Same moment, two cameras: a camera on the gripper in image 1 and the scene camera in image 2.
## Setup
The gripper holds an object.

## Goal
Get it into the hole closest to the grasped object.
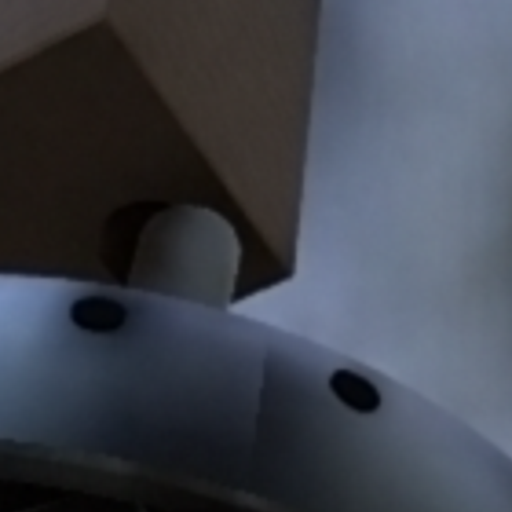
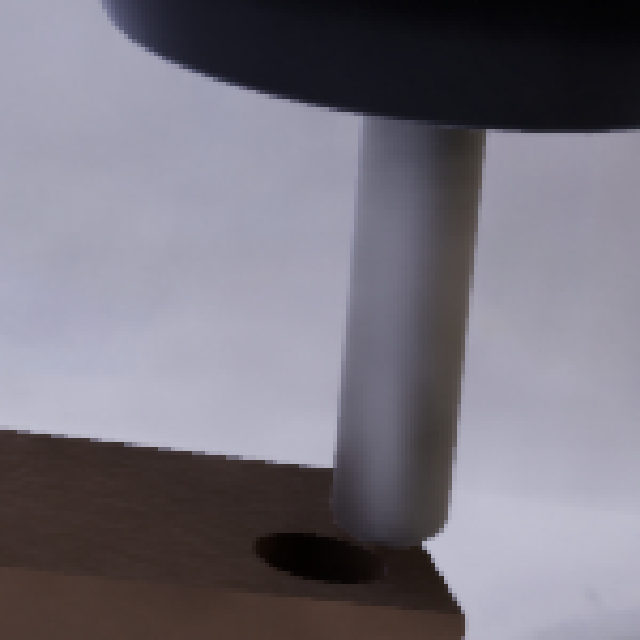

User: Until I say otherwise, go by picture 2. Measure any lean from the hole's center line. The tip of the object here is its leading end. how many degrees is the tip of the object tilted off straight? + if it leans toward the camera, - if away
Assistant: -5°

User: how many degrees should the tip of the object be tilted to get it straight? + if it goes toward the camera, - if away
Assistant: +5°

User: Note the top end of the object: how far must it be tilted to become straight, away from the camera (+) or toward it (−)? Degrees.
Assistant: 5°

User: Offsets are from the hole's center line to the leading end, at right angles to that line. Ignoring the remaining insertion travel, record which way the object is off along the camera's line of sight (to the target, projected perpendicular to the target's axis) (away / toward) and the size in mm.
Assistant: Away, 2 mm

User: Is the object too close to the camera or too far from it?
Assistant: Too far

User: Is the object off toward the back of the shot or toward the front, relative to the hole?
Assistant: Toward the back

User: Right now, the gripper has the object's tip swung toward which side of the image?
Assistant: Right

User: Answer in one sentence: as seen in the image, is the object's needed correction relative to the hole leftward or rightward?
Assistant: Its needed correction is leftward.
